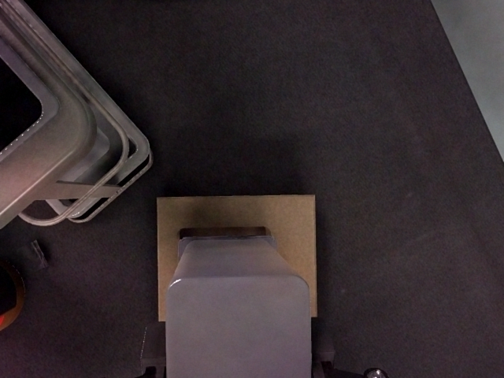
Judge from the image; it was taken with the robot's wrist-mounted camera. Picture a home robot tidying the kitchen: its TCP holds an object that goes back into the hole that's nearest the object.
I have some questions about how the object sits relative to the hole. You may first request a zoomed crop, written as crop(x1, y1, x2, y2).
crop(120, 138, 360, 378)
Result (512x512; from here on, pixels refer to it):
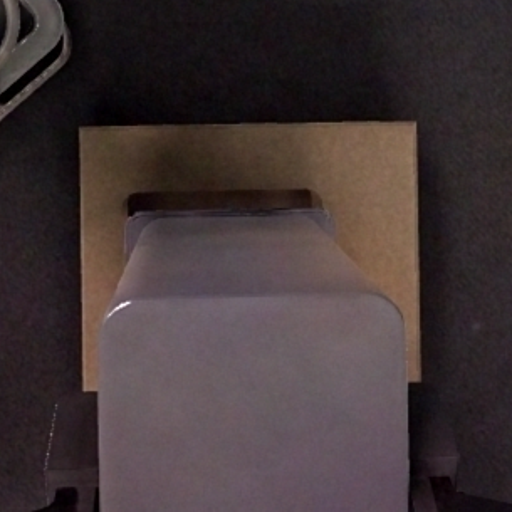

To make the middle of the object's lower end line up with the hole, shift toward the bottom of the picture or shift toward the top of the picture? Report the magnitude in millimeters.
2.3 mm up

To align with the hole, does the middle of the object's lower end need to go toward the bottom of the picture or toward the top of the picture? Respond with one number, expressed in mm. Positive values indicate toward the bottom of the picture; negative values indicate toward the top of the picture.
-2.3
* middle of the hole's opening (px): [224, 314]
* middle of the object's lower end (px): [232, 339]

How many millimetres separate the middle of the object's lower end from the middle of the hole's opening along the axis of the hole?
Hard to tell when looking along the axis: about 0 to 28 mm. A side view would settle it.
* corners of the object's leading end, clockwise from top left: [124, 210], [334, 206], [338, 465], [128, 473]
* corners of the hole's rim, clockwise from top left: [121, 192], [322, 188], [326, 435], [124, 443]

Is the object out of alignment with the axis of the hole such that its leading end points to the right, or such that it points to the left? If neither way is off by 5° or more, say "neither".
neither
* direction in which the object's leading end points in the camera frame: [-0.07, 0.01, 1.00]
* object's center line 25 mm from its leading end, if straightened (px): [236, 360]
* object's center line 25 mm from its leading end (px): [235, 360]
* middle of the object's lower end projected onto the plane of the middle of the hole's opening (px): [229, 323]
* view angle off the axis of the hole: 10°
